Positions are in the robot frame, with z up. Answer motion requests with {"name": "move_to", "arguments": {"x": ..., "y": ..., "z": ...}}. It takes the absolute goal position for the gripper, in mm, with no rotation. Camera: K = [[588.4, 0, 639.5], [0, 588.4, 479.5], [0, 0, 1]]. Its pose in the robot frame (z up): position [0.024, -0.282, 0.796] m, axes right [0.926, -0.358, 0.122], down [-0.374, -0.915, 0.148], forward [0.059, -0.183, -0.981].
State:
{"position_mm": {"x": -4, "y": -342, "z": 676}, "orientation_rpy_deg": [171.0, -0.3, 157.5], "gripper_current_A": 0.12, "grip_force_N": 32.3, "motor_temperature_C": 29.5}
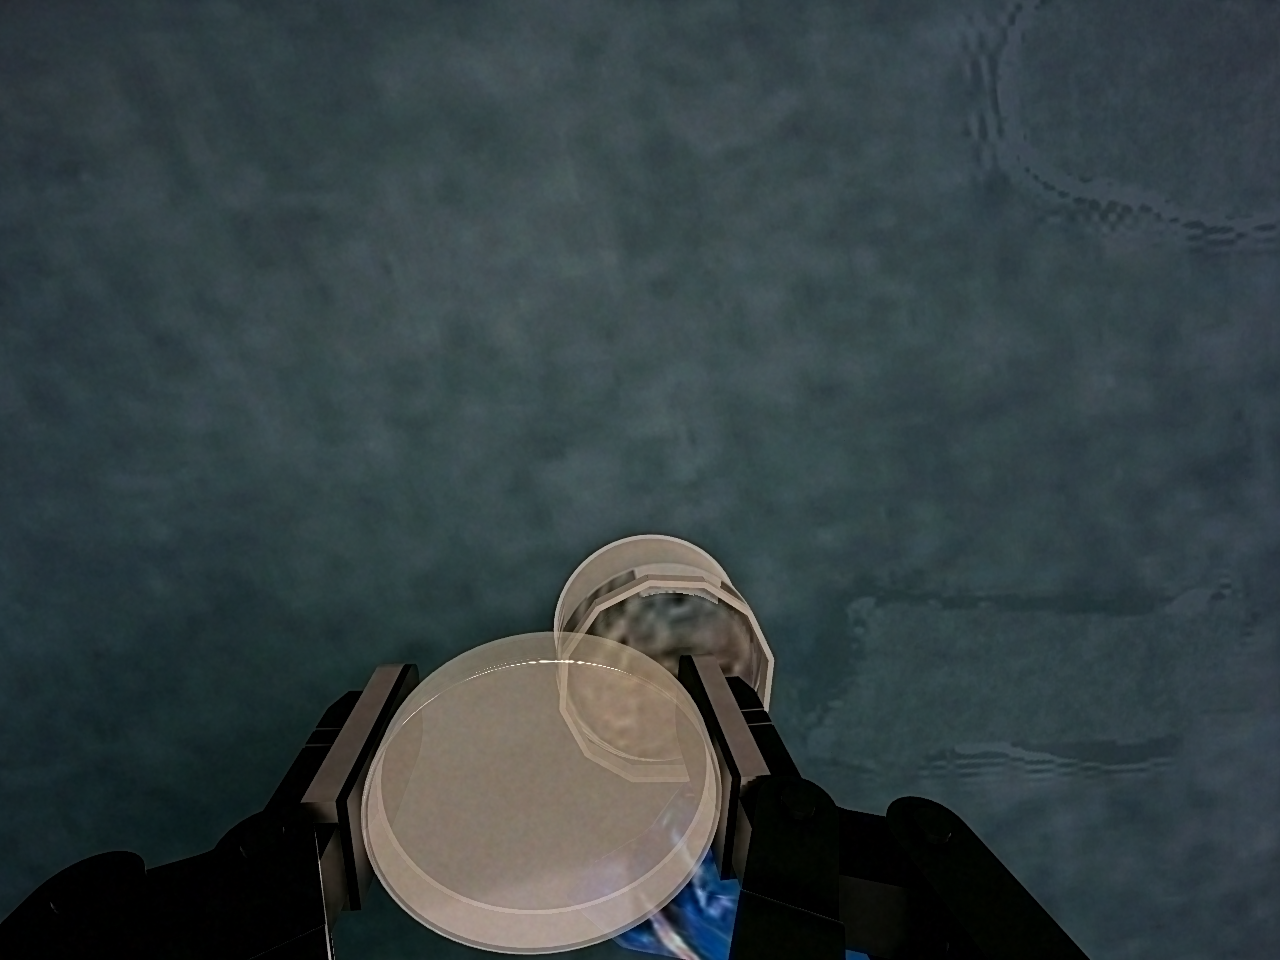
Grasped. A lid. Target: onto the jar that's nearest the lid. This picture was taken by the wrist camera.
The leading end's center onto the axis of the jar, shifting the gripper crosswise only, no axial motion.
{"name": "move_to", "arguments": {"x": 21, "y": -352, "z": 676}}
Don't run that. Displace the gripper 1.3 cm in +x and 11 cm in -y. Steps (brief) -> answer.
Now at {"x": -4, "y": -342, "z": 676}
Move by {"x": 13, "y": -110, "z": 0}
x: -4 + 13 = 9
y: -342 - 110 = -452
z: 676 + 0 = 676
So: {"name": "move_to", "arguments": {"x": 9, "y": -452, "z": 676}}
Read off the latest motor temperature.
29.5 C
